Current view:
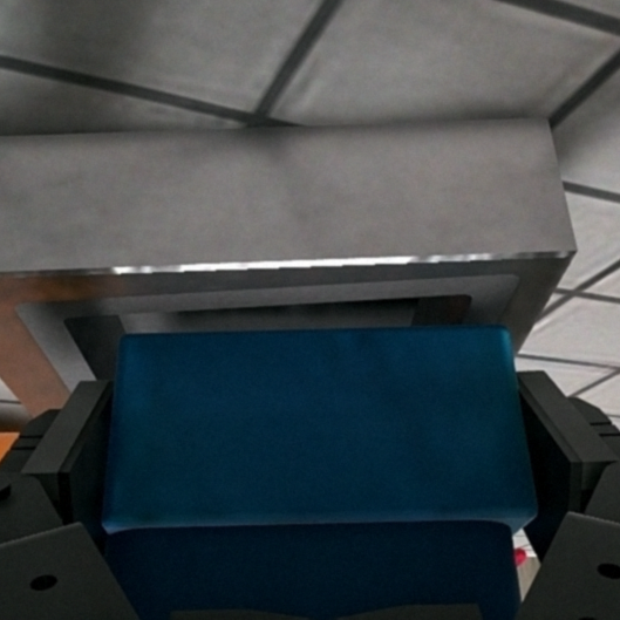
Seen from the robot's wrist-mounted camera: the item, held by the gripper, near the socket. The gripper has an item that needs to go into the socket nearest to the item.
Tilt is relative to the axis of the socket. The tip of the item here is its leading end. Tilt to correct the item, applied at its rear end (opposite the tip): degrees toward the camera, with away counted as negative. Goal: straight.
-2°
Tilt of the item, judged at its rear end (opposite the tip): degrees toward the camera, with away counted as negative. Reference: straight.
2°
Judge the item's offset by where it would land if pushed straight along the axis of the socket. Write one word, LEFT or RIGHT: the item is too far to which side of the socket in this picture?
RIGHT
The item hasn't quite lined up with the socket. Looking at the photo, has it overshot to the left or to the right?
It has overshot to the right.
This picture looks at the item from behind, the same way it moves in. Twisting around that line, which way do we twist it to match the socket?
Counterclockwise.
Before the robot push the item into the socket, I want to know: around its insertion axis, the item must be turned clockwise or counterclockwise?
Counterclockwise
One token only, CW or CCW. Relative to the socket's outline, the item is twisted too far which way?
CW
